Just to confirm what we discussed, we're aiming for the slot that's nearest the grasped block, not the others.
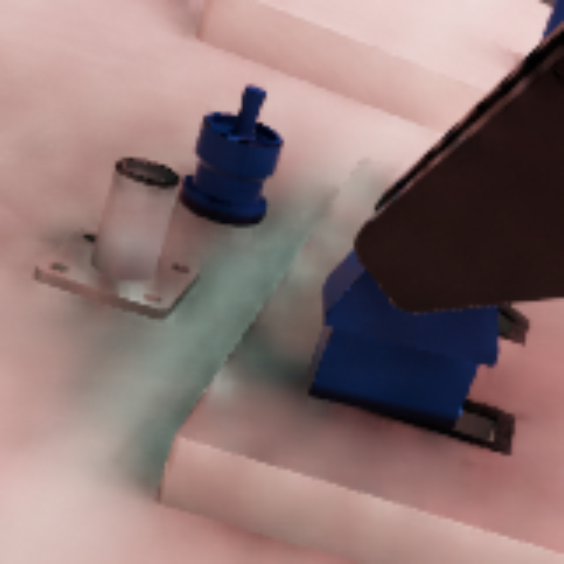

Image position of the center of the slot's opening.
(423, 406)

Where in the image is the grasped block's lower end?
(381, 400)

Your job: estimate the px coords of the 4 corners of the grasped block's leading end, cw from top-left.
(307, 371), (448, 404), (454, 429), (308, 396)

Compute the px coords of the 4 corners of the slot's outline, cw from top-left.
(354, 369), (498, 416), (493, 442), (343, 394)

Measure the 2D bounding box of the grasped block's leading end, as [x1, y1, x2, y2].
[307, 371, 454, 429]

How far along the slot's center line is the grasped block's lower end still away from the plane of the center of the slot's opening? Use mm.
1 mm

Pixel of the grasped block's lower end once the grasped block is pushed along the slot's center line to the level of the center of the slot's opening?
(378, 407)

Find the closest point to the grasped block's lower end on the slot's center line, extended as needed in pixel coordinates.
(426, 399)

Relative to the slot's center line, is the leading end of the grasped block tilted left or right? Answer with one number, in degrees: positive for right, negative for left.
-0.9

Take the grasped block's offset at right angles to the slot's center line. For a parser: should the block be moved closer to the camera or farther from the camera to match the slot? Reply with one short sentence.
It should be moved farther from the camera.

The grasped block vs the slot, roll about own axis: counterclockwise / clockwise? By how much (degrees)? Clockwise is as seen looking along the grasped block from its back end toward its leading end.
counterclockwise, 13.1°

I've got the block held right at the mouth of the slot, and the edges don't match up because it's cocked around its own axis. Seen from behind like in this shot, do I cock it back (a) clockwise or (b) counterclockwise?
a

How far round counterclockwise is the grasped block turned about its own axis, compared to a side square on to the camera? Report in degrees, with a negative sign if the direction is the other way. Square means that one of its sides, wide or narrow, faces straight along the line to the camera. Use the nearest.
+13.1
